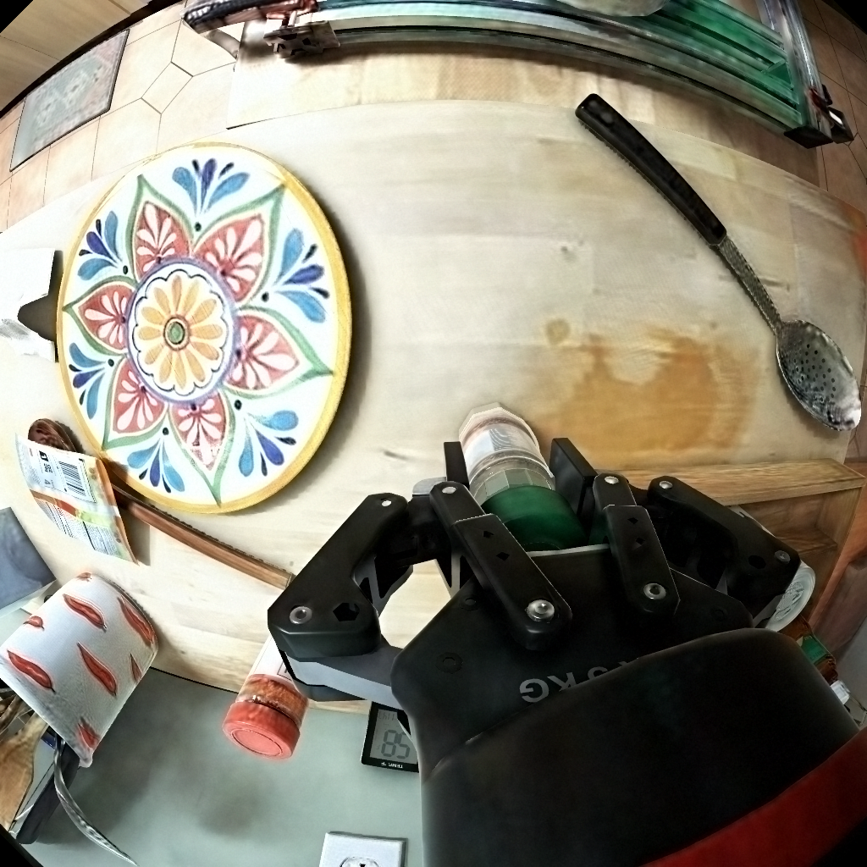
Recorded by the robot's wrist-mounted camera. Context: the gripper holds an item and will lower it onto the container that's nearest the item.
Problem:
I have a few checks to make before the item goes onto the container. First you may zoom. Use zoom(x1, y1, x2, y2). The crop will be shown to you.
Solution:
zoom(410, 430, 590, 610)
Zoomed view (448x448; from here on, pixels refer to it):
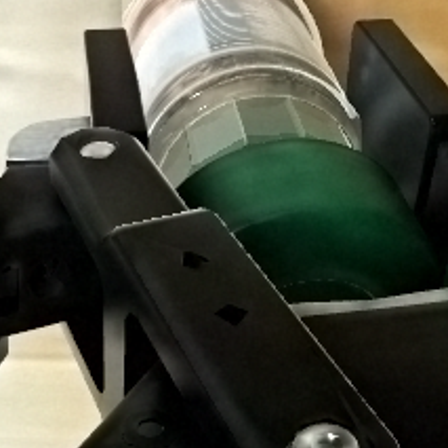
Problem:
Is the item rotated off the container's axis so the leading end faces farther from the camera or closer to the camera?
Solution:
Closer
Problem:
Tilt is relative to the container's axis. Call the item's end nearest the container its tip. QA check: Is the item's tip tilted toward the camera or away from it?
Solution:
The tip is tilted 9° toward the camera.
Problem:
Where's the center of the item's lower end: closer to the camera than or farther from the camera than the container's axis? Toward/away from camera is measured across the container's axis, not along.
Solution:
Closer
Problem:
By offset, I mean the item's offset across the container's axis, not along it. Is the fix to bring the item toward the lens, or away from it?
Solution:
Away from the lens, 2.2 mm.
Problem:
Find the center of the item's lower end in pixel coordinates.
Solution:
x=277, y=250
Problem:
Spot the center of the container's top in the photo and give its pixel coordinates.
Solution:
x=272, y=233
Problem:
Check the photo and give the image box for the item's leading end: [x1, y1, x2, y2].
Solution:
[141, 136, 408, 347]
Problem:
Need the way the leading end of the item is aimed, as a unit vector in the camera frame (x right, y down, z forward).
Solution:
[-0.01, -0.44, 0.90]
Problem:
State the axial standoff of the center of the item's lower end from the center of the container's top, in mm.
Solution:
8.5 mm
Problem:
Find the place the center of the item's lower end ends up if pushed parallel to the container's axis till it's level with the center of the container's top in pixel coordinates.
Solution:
x=268, y=221
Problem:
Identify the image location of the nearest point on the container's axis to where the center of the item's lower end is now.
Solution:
x=281, y=263
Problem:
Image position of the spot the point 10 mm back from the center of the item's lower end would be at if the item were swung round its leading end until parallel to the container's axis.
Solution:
x=288, y=288
